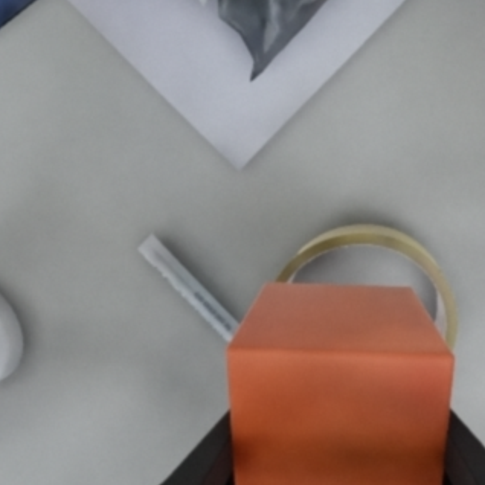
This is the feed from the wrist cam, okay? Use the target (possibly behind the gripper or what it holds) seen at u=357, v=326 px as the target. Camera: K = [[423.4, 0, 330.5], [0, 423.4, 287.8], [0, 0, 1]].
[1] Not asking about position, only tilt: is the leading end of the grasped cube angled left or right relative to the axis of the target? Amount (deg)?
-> 5.8° left

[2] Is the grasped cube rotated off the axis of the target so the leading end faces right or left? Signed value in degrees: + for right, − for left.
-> -5.8

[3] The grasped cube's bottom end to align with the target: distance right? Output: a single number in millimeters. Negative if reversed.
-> 5

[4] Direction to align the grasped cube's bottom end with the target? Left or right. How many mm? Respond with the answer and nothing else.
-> 5 mm right

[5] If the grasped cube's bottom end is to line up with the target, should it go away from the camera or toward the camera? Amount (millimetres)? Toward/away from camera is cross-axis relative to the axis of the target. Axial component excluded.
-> 8 mm away

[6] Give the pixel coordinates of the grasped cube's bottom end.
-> [336, 355]

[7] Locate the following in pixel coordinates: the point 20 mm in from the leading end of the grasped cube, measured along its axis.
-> [335, 386]

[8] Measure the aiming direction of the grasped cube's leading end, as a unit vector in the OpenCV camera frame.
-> [0.02, -0.29, 0.96]

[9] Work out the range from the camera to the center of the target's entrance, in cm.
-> 19.1 cm

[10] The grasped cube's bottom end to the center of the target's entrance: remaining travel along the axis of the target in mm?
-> 49 mm

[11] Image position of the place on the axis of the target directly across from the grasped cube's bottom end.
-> [347, 380]

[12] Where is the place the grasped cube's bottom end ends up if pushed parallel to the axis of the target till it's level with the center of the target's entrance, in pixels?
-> [348, 306]

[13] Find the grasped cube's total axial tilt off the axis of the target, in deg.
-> 5.9
